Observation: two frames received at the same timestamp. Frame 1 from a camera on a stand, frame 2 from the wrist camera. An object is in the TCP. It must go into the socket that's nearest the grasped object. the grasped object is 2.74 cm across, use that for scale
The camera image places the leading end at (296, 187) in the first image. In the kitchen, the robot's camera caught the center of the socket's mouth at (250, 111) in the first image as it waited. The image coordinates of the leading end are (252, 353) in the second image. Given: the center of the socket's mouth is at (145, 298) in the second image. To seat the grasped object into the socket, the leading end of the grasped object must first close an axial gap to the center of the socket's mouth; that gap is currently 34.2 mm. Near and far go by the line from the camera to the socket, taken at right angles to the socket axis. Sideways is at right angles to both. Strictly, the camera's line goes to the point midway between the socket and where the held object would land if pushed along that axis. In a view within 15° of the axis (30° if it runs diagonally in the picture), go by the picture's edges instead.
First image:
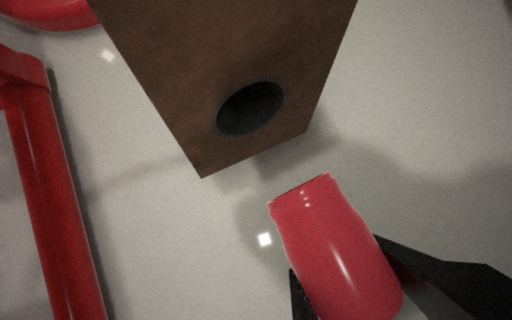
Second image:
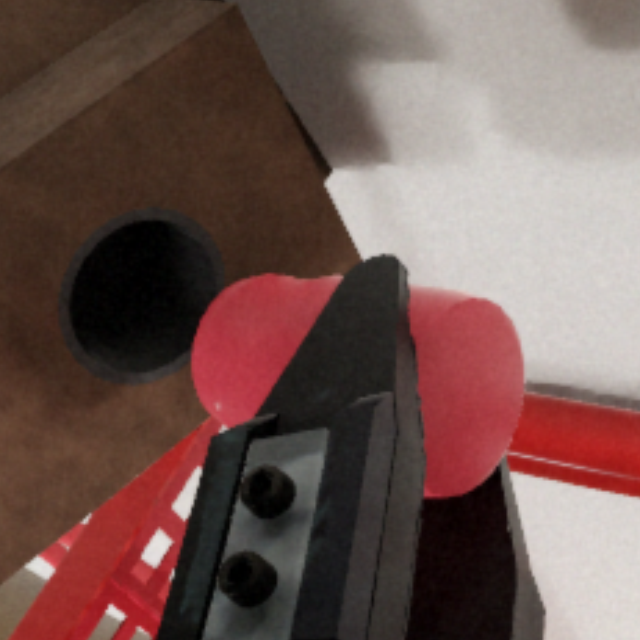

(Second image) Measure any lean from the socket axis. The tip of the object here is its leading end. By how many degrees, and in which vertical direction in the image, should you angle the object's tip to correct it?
12.8° up

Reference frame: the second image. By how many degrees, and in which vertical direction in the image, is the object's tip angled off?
12.8° down

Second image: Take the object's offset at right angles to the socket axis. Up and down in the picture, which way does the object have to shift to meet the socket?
Down

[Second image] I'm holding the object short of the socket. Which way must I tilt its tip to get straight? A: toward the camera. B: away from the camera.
B
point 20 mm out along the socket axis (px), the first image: (275, 152)
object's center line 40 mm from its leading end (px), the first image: (358, 301)
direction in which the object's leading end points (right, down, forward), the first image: [-0.46, -0.87, 0.15]
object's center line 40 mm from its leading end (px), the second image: (464, 397)
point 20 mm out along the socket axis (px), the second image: (200, 334)
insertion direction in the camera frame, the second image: [-0.57, -0.11, 0.82]
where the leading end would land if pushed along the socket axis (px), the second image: (150, 289)
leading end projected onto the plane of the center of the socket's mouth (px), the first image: (252, 113)
